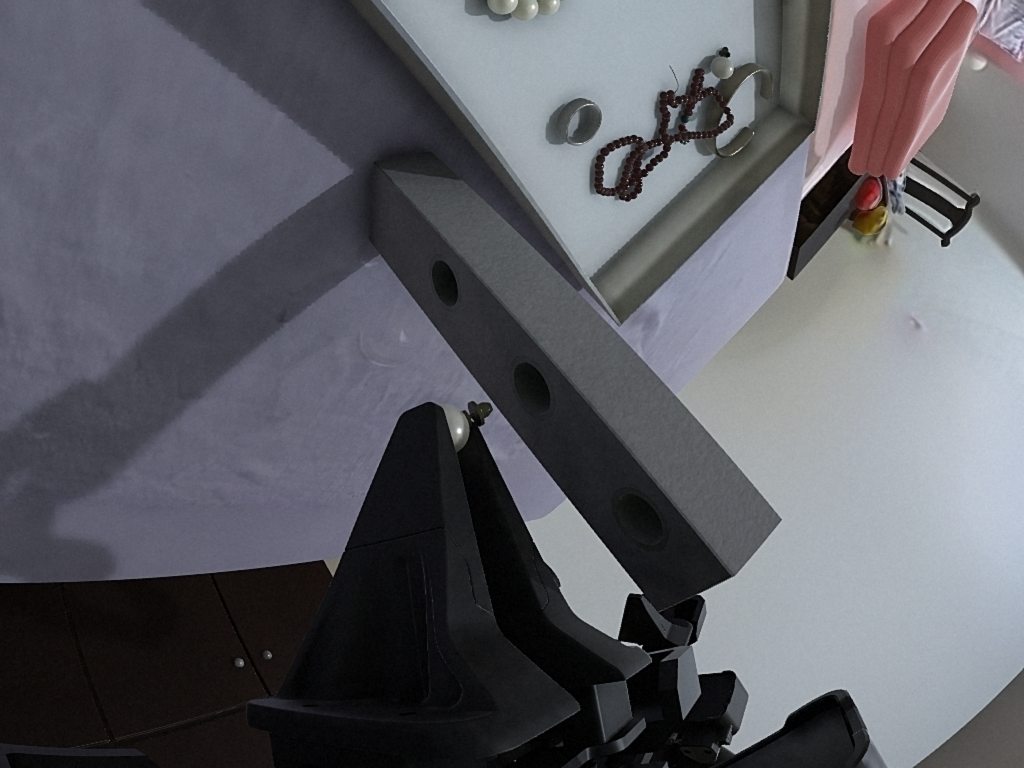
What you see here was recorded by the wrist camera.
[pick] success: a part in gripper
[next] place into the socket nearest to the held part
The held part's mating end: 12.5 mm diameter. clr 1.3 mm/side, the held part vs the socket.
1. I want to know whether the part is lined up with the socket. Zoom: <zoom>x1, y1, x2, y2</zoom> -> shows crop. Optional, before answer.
<zoom>410, 300, 560, 450</zoom>
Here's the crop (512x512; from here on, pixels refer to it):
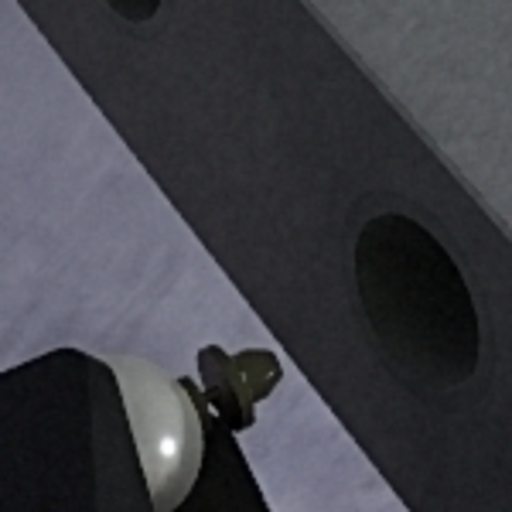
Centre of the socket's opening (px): [414, 302]
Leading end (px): [276, 362]
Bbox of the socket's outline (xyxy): [354, 212, 479, 390]
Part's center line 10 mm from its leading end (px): [160, 420]
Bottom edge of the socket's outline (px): [457, 389]
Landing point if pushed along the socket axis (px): [412, 297]

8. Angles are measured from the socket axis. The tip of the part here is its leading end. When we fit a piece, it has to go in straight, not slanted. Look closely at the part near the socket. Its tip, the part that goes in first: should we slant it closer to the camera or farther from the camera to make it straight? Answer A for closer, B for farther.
B

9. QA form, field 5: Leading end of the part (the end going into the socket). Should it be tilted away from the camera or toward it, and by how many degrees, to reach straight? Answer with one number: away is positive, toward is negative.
8°
